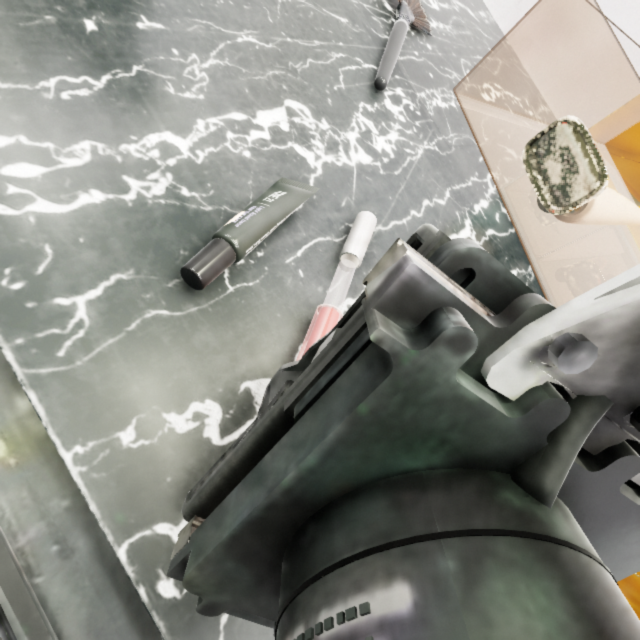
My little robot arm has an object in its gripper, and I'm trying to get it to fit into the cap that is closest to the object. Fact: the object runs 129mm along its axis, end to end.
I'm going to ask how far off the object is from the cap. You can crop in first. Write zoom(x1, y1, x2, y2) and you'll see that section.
zoom(300, 220, 400, 320)
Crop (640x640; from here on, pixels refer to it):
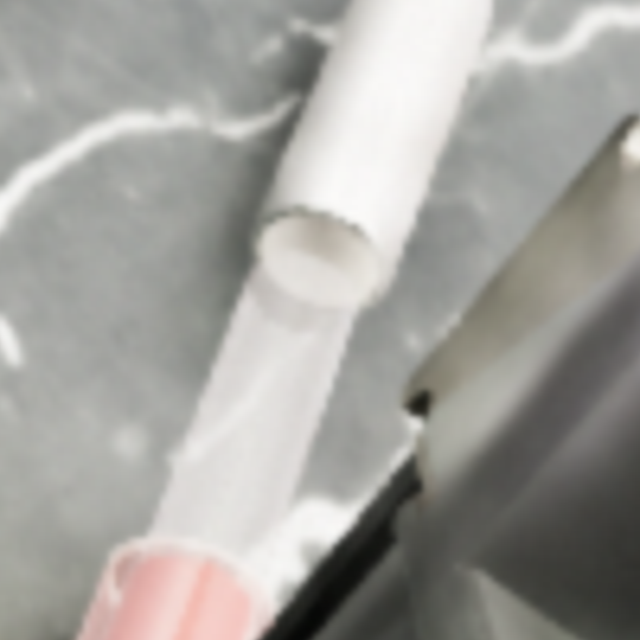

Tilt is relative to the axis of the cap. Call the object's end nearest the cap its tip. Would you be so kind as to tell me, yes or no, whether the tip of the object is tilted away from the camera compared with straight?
Yes

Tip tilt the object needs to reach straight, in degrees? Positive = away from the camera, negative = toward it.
-2.6°

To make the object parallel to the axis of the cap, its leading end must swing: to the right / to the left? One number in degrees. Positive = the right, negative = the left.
1.4

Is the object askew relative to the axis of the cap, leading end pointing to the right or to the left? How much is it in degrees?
1.4 degrees left

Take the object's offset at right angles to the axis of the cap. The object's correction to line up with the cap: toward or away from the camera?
Away

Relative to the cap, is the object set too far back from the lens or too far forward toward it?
Too far forward toward the lens, 2.5 mm.

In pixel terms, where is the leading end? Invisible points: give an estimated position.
[302, 294]

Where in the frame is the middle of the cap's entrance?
[318, 261]

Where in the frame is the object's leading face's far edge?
[287, 330]

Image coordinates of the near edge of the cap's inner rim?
[335, 221]

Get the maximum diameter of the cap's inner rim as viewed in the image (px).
125

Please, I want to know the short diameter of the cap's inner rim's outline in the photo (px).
84

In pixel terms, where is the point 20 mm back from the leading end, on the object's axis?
[244, 450]

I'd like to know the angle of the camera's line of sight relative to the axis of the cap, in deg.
48.2

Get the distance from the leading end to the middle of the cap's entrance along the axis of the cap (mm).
6.7

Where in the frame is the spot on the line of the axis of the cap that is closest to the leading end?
[298, 311]

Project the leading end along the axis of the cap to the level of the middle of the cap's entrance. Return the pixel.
[323, 243]
